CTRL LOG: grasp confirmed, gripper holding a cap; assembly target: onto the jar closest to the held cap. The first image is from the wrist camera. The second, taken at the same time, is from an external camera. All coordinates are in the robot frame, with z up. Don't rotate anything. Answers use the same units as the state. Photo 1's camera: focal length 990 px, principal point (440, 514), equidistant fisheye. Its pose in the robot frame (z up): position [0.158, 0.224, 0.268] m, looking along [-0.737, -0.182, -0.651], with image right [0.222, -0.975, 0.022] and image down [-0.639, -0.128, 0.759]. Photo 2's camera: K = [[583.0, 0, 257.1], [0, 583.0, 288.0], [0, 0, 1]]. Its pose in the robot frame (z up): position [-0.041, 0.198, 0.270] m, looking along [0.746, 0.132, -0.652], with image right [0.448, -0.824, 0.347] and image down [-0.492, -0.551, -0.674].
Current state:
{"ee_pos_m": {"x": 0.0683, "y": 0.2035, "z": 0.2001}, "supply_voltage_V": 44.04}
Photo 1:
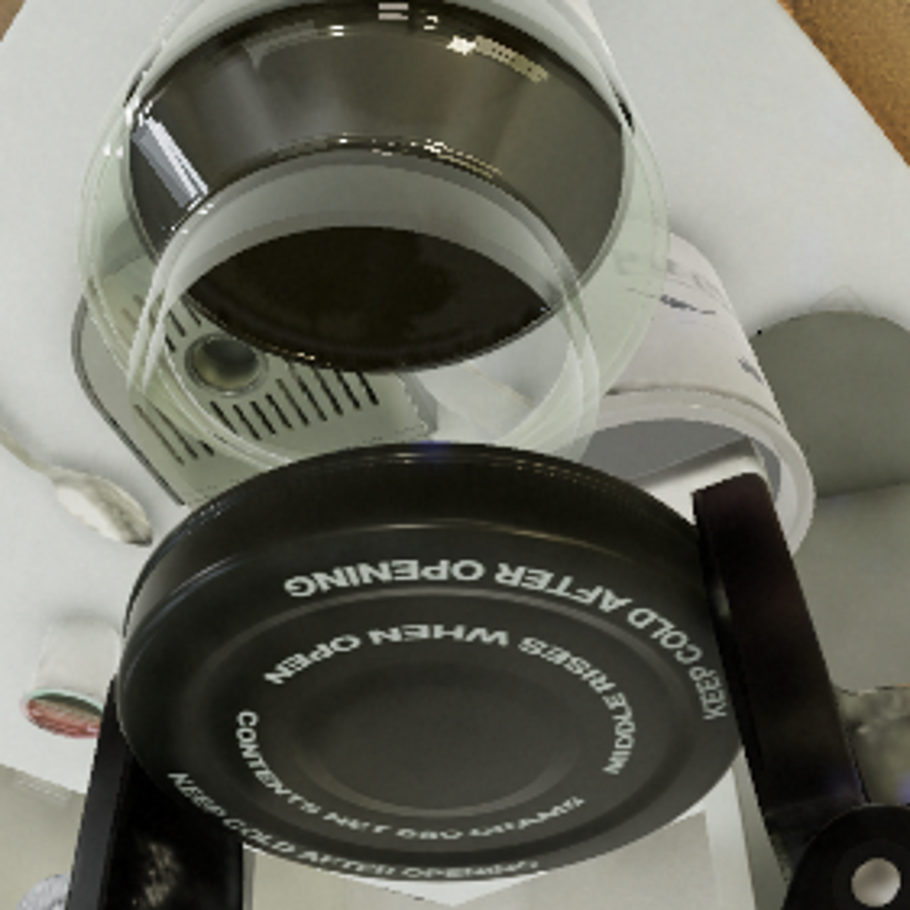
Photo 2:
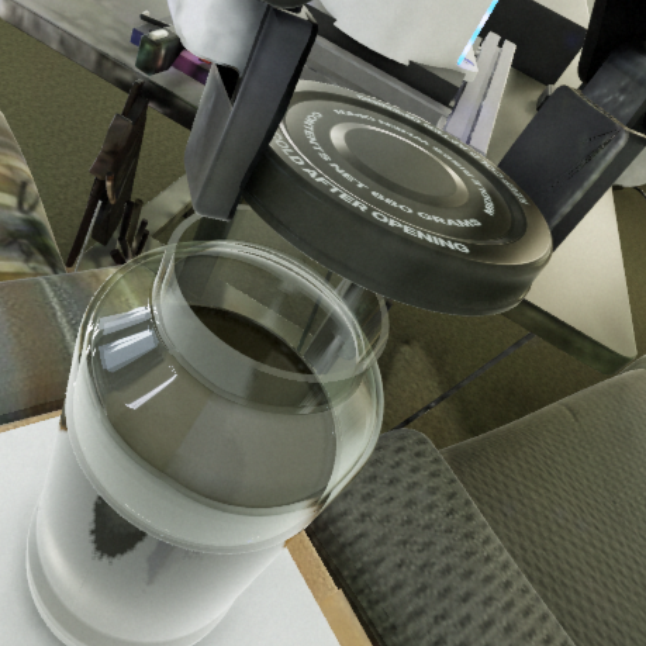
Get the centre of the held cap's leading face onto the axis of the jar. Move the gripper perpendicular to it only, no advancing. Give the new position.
{"x": 0.0721, "y": 0.2132, "z": 0.2001}

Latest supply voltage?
44.04 V

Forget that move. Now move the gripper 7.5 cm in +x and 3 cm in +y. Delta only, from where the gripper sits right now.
{"x": 0.0750, "y": 0.0300, "z": 0.0000}
